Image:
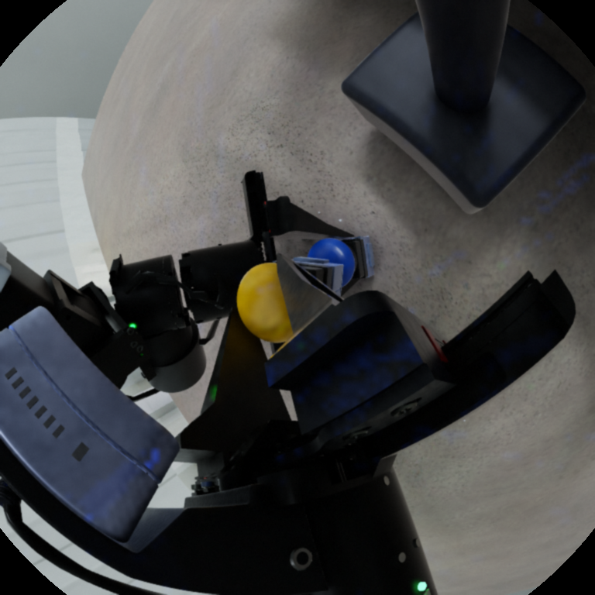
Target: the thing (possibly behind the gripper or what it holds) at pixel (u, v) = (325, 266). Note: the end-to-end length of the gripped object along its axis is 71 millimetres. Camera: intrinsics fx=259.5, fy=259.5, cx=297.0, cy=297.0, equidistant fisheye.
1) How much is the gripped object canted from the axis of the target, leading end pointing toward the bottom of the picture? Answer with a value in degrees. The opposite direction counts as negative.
1.3
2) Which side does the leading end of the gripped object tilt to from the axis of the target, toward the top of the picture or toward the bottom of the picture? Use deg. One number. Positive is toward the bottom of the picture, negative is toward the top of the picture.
1.3
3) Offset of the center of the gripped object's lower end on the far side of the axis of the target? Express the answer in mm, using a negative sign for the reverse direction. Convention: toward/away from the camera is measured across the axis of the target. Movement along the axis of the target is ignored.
5.2
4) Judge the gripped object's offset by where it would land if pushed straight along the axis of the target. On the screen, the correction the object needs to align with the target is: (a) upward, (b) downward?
(a) upward
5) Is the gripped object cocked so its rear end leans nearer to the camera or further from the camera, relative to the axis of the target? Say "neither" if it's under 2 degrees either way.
nearer
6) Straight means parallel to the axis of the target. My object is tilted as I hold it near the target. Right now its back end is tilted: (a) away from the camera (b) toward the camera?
b
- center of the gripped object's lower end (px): (315, 286)
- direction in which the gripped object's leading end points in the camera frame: [0.43, -0.18, 0.89]
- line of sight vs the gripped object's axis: 23.1 degrees
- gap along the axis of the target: 15.7 mm
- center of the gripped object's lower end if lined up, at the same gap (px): (315, 268)
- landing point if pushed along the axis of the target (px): (324, 282)
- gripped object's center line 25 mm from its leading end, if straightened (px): (297, 294)
